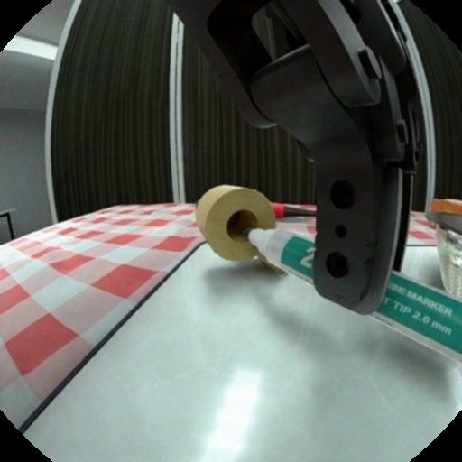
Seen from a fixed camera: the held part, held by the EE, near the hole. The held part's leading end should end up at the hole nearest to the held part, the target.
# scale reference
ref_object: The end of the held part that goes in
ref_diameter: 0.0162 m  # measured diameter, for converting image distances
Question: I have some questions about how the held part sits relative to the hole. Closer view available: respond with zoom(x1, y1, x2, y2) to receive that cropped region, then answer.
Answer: zoom(200, 180, 320, 300)
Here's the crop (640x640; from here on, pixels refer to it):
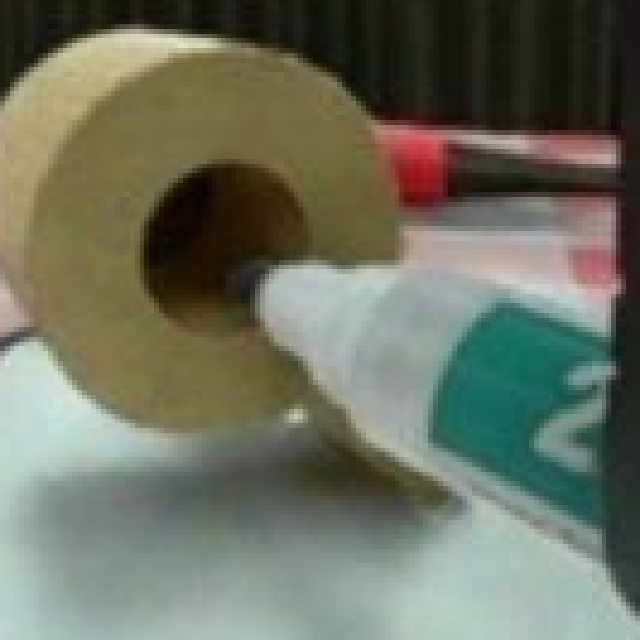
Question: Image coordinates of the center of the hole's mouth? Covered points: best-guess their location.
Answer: (227, 250)
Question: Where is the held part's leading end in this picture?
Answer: (231, 274)
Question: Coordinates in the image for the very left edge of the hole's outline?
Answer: (140, 257)
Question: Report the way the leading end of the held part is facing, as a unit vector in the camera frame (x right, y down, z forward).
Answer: [-0.53, -0.26, 0.81]
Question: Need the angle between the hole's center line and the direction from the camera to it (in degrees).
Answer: 26°
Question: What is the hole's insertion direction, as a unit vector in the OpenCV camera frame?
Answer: [-0.31, -0.25, 0.92]
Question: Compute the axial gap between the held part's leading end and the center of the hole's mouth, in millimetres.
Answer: 0.6 mm
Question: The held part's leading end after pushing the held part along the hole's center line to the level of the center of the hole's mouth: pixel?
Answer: (229, 273)
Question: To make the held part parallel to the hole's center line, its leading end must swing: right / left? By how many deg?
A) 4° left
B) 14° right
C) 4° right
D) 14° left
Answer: B
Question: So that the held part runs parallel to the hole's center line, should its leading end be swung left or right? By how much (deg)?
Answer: right, 14°
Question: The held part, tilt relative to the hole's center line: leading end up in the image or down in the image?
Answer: up
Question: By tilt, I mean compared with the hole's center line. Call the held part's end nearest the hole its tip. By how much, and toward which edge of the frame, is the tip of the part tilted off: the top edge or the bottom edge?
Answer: 2° toward the top edge
